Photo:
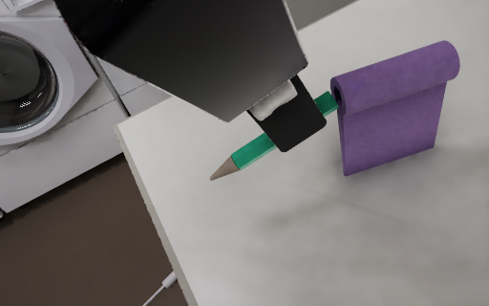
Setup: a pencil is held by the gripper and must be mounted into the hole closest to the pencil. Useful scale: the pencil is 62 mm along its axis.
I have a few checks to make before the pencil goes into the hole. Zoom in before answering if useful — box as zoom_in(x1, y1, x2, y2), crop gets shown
zoom_in(270, 40, 370, 140)
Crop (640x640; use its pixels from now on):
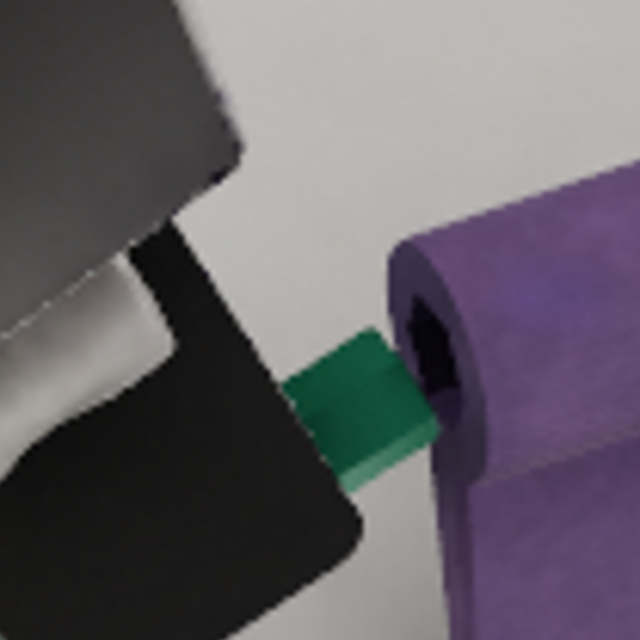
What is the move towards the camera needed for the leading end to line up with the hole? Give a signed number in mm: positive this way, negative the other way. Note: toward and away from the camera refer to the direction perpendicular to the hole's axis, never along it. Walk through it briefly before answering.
Leading end at [408, 379], hole at [435, 363]
Gap along the axis ≈ 1.8 mm
Pushed straight in, it lands at [435, 369]
Its miss has a component of 1.7 px further from the camera
Scale that way ≈ 4.71 px/mm
Offset = 1.7 / 4.71 = 0.4 mm
=> 0.4
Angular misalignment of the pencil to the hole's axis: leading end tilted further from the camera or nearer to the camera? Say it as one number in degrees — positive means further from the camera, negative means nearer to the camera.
-11
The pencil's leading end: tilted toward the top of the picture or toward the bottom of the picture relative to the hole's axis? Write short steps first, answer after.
Leading end at [408, 379]
10 mm back along its center line: [270, 468]
If it were straight, that would be at [256, 429]
The difference has a component of 41.6 px toward the bottom of the picture
At about 15.94 px/mm, that's 41.6 / 15.94 = 2.6 mm
Its rear end leans asin(2.6 / 10) = 15° that way, so its leading end points toward the top of the picture
=> Up
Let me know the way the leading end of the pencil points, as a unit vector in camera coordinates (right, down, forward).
[0.82, -0.53, -0.21]
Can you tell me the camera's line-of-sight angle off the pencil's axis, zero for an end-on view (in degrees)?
85°
